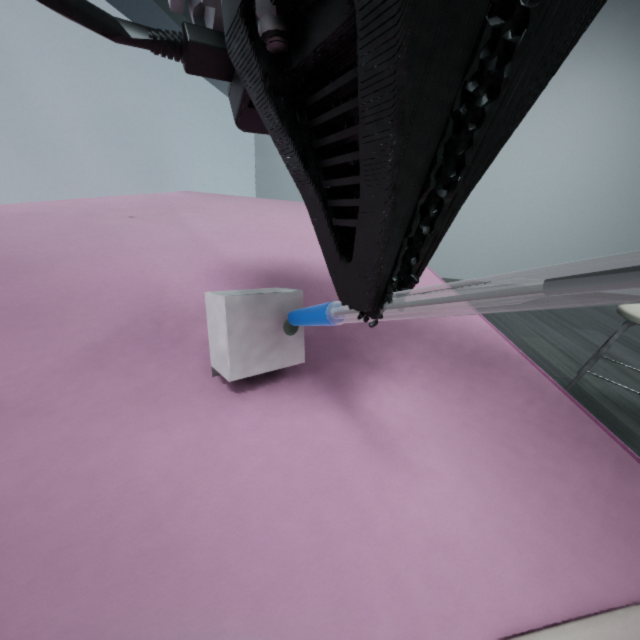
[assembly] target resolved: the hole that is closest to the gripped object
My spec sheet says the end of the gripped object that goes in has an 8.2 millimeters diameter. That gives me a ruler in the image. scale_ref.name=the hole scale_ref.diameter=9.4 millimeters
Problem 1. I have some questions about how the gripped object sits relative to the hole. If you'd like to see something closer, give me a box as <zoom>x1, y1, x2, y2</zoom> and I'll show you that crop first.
<zoom>250, 270, 350, 370</zoom>
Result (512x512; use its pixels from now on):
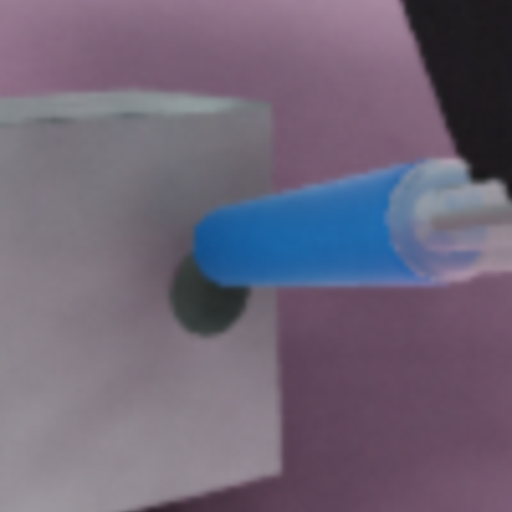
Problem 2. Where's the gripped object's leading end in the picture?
(227, 246)
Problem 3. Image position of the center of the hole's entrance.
(210, 290)
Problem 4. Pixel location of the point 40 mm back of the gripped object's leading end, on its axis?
(431, 221)
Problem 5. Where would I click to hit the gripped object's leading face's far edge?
(262, 255)
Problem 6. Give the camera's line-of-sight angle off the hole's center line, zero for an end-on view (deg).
33°
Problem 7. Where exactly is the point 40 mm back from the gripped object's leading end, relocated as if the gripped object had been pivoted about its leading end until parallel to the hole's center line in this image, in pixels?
(504, 316)
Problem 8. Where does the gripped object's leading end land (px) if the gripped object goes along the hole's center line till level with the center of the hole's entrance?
(214, 243)
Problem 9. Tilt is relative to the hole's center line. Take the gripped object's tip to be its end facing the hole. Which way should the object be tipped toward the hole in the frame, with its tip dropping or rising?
rising
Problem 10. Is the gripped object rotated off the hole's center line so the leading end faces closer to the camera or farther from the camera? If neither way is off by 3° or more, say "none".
farther
